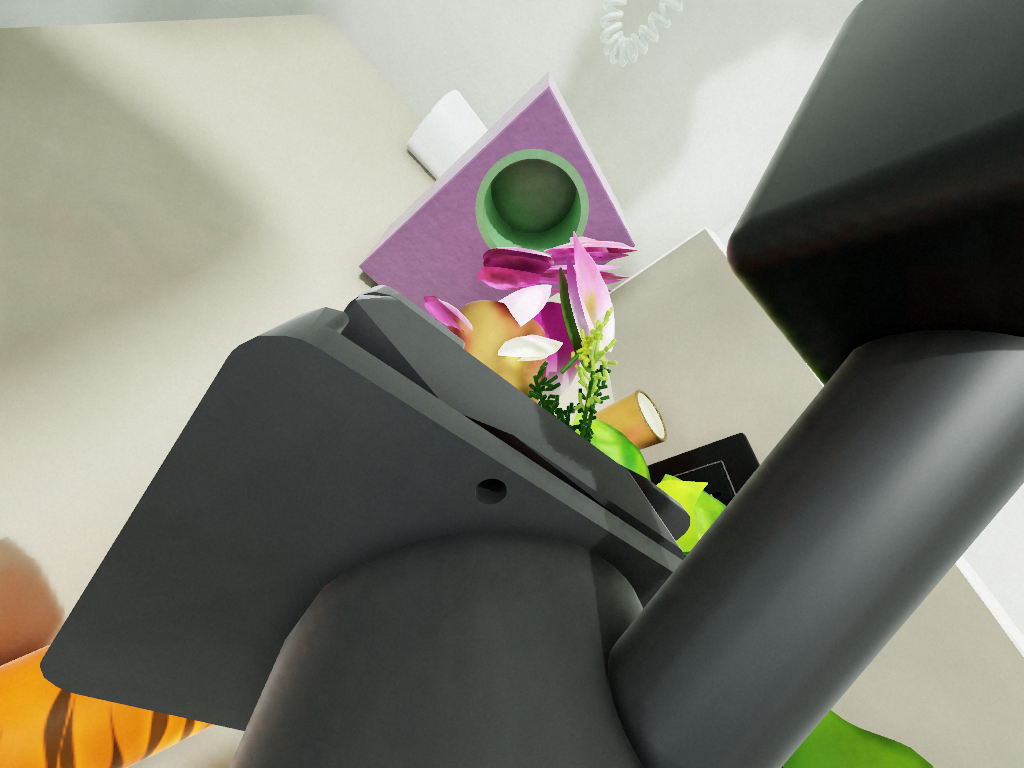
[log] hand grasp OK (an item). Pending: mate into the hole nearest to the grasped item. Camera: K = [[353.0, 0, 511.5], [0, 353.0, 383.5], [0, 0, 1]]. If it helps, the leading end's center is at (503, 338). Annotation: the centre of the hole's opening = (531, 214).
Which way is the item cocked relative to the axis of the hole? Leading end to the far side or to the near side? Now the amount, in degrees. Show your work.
Leading end at (503, 338)
10 mm back along its center line: (495, 354)
If it were straight, that would be at (500, 352)
The difference has a component of 3.3 px to the far side
At about 1.73 px/mm, that's 3.3 / 1.73 = 1.9 mm
Its tail end leans asin(1.9 / 10) = 11° that way, so its leading end points to the near side
So: Near side, 11°
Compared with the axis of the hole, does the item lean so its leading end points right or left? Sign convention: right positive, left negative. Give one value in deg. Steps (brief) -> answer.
Leading end at (503, 338)
10 mm back along its center line: (495, 354)
If it were straight, that would be at (500, 352)
The difference has a component of 5.6 px left
At about 2.31 px/mm, that's 5.6 / 2.31 = 2.4 mm
Its tail end leans asin(2.4 / 10) = 14° that way, so its leading end points right
So: 14
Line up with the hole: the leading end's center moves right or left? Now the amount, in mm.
Right, 6.8 mm
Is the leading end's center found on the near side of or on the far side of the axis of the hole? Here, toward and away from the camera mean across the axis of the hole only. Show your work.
Leading end at (503, 338), hole at (531, 214)
Gap along the axis ≈ 66.5 mm
Pushed straight in, it lands at (513, 266)
Its miss has a component of 53.7 px to the far side
Scale that way ≈ 1.78 px/mm
Offset = 53.7 / 1.78 = 30.2 mm
So: Far side
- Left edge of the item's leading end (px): (455, 323)
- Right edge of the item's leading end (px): (552, 354)
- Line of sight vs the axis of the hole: 20°
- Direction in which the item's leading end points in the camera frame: [0.32, -0.78, 0.53]
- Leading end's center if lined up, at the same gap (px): (526, 280)
